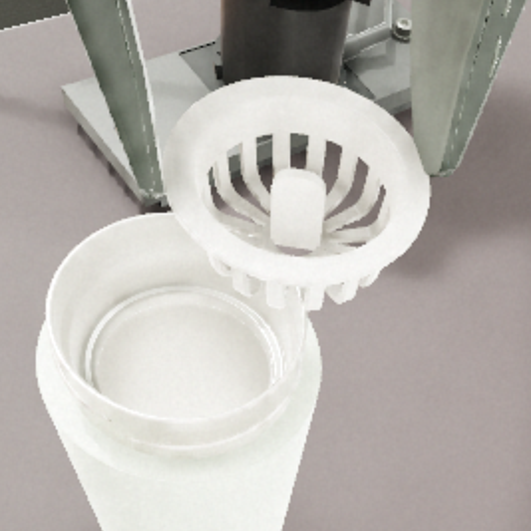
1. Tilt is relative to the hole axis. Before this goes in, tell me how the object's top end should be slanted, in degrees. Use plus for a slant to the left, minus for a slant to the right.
-3°
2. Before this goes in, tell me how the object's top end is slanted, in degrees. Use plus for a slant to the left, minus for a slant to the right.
+3°
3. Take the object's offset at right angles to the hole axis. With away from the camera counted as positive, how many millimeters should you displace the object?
-2.5 mm
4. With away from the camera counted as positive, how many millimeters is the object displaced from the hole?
2.5 mm
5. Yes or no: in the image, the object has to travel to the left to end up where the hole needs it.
Yes
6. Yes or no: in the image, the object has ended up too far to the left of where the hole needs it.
No
